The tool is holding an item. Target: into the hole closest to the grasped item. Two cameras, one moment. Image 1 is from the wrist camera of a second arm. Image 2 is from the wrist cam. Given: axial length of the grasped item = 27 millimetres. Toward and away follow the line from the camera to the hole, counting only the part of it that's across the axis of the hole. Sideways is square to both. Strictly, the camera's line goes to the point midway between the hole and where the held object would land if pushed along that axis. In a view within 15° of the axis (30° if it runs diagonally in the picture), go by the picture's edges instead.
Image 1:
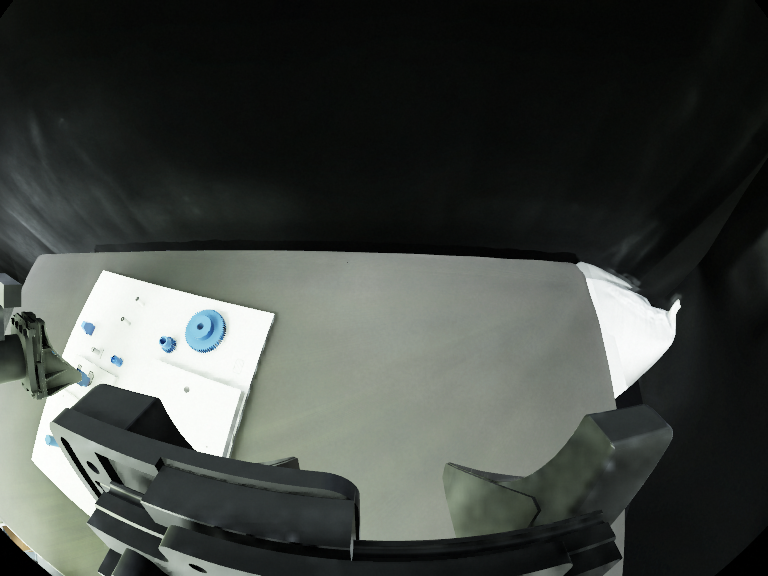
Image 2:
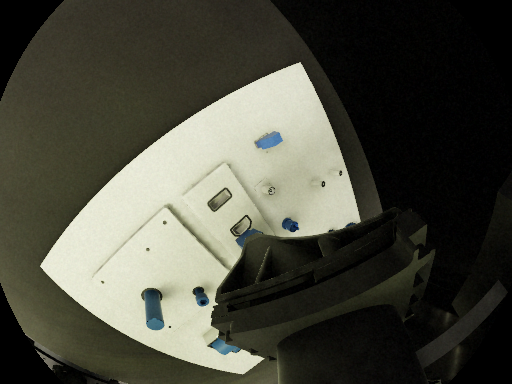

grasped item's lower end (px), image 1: (87, 382)
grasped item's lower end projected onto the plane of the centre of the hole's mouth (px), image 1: (90, 383)
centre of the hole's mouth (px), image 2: (242, 227)
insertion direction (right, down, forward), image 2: [-0.50, -0.16, 0.85]
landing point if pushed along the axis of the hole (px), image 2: (240, 234)

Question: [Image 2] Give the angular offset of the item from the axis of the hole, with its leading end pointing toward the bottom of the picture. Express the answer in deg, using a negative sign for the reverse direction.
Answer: 5.8
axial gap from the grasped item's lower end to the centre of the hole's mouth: 6.7 mm
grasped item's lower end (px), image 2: (243, 237)
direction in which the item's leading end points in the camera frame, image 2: [-0.53, -0.05, 0.85]
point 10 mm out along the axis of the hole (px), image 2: (246, 230)
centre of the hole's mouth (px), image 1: (89, 378)
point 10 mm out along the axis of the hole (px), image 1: (85, 376)

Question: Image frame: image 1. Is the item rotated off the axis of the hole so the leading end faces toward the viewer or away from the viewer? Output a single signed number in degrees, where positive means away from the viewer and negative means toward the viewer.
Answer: -3.2

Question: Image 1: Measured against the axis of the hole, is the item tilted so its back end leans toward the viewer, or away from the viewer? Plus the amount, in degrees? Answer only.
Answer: away, 3.2°
